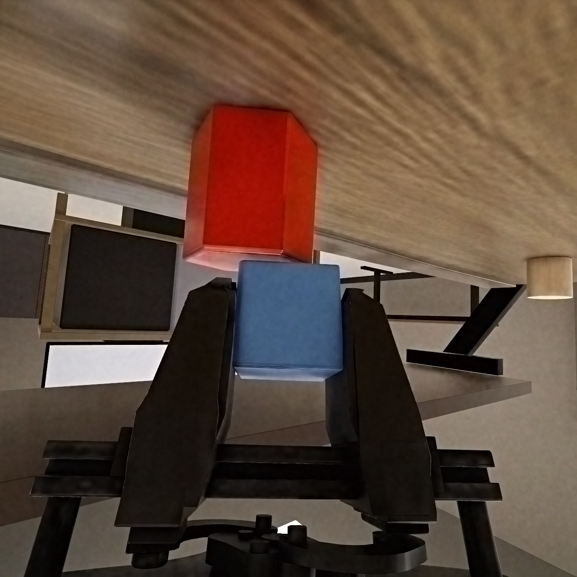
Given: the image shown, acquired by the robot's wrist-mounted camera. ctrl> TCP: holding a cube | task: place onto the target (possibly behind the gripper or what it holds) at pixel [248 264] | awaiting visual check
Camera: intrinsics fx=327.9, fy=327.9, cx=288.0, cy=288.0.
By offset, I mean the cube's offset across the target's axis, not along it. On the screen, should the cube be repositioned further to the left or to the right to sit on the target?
It should be repositioned further to the left.
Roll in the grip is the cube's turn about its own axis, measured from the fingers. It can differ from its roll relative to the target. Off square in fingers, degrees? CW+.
-3°
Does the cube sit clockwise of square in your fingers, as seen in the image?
No
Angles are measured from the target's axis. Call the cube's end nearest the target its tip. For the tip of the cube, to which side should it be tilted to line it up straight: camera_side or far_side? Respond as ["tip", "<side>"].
["tip", "camera_side"]
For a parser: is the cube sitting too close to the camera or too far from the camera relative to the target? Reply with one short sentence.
It is too close to the camera.
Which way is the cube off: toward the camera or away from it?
Toward the camera, 3.0 mm.
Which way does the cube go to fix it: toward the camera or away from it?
Away from the camera, 3.0 mm.
